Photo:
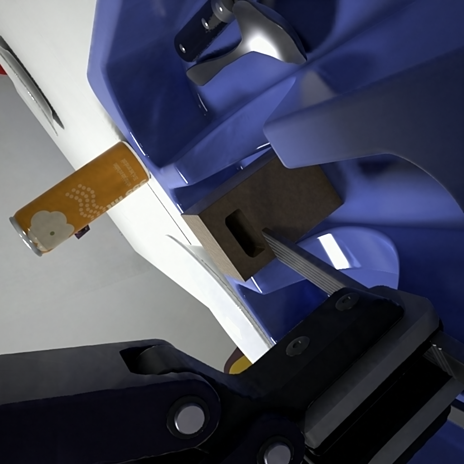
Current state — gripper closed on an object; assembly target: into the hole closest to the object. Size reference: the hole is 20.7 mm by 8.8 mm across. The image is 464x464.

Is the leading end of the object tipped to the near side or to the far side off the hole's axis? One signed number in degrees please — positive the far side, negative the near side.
1

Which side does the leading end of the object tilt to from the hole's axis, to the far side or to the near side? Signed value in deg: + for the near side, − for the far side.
-1

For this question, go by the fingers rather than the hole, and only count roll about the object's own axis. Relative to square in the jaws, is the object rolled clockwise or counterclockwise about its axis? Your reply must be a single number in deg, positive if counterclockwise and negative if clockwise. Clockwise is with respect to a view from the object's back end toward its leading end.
-1

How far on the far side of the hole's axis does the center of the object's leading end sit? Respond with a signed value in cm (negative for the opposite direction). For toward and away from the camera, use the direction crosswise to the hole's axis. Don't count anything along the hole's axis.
0.9

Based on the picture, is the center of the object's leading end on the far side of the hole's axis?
Yes

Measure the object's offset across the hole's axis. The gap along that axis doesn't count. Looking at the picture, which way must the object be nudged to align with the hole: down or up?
Up

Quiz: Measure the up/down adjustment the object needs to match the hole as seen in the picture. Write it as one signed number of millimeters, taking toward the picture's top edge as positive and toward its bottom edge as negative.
+2 mm
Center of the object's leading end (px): (271, 243)
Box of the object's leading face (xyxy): [259, 226, 284, 260]
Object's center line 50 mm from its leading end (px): (322, 275)
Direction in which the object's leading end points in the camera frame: [-0.24, -0.18, 0.96]
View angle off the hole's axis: 18°
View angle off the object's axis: 22°
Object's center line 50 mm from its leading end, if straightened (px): (329, 252)
